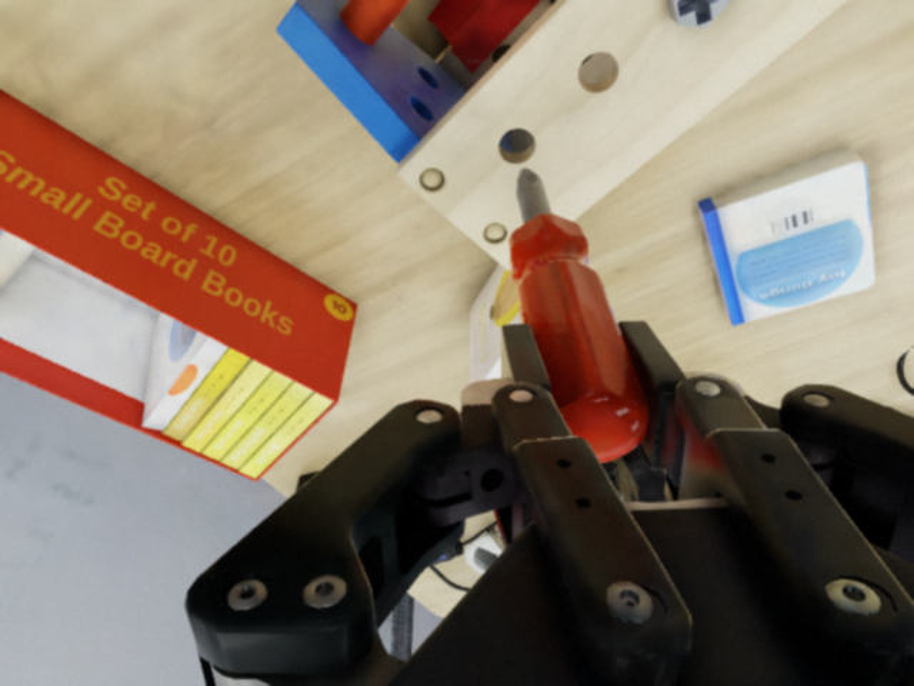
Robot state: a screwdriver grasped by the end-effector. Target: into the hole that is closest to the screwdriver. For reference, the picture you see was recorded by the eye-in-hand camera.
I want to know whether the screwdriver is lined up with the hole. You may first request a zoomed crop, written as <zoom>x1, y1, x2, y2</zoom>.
<zoom>440, 70, 590, 220</zoom>
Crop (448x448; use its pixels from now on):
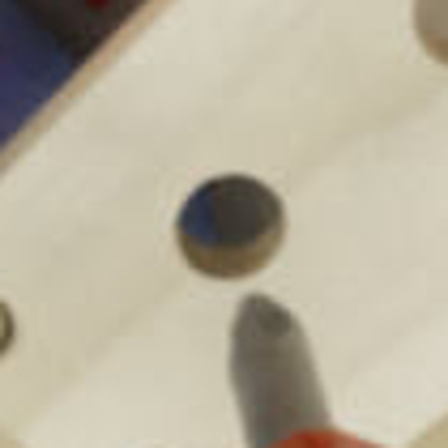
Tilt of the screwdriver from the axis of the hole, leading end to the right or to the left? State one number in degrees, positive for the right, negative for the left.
-3
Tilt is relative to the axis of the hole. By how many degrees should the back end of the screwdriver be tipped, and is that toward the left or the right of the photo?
3°, toward the left.
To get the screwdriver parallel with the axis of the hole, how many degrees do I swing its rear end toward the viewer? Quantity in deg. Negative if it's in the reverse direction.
-1
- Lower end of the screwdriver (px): (254, 306)
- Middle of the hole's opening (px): (231, 228)
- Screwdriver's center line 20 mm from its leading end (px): (275, 382)
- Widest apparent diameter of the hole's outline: 111 px
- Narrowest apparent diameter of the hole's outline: 101 px
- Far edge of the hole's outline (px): (238, 279)
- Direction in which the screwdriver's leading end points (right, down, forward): [-0.04, -0.65, 0.76]
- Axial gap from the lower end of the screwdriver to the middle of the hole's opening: 0.0222 m
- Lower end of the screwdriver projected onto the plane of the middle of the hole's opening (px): (243, 228)
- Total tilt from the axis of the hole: 4 degrees
